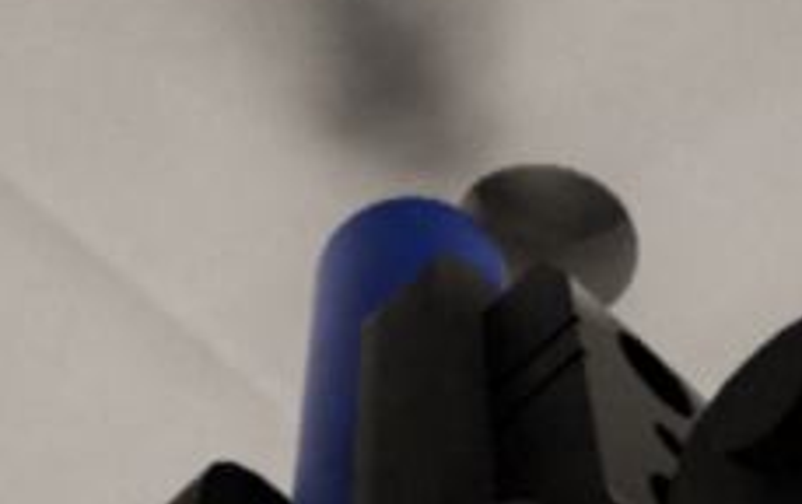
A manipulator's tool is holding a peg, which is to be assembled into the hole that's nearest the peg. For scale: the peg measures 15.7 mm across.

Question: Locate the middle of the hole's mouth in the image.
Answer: (542, 247)
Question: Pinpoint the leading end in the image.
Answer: (411, 282)
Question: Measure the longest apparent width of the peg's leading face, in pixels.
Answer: 192 px
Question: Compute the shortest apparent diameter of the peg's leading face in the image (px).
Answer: 172 px
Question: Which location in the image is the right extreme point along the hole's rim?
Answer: (635, 268)
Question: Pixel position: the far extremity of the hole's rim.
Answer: (522, 323)
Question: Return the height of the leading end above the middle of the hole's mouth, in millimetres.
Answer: 11 mm
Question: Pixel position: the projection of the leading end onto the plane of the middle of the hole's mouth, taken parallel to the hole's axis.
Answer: (432, 208)
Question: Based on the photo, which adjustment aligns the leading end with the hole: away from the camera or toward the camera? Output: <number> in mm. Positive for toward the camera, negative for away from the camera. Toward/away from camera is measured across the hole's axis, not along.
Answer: -1
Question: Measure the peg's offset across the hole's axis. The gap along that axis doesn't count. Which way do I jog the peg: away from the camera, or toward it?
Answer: away
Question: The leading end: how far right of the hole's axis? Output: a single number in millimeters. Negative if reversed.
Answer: -10
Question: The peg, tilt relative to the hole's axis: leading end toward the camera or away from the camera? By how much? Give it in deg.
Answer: away, 10 deg
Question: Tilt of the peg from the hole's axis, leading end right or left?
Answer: left
